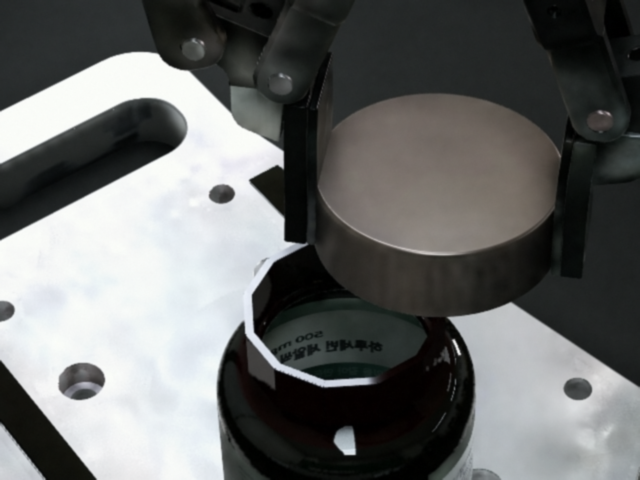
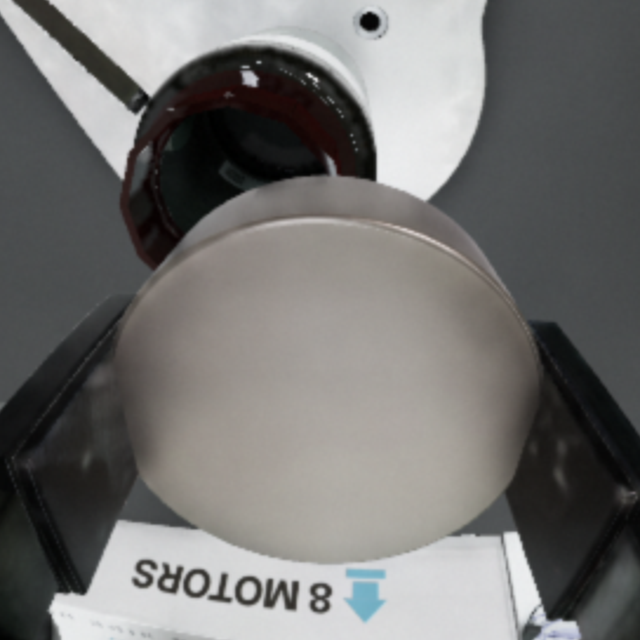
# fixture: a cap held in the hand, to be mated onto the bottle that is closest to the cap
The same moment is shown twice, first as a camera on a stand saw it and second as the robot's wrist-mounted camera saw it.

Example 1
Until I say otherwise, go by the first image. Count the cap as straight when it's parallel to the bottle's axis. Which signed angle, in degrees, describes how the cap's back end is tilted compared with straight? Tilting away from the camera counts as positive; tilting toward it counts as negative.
+6°
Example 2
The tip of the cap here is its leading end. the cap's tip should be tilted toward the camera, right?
no
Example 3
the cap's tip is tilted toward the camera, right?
yes
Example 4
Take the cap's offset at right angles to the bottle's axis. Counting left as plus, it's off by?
-21 mm
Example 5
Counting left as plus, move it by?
21 mm
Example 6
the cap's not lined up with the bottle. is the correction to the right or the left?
to the left
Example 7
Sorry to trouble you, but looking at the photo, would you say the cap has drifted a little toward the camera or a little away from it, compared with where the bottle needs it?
toward
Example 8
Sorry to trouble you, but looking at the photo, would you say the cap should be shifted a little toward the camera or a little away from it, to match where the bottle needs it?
away
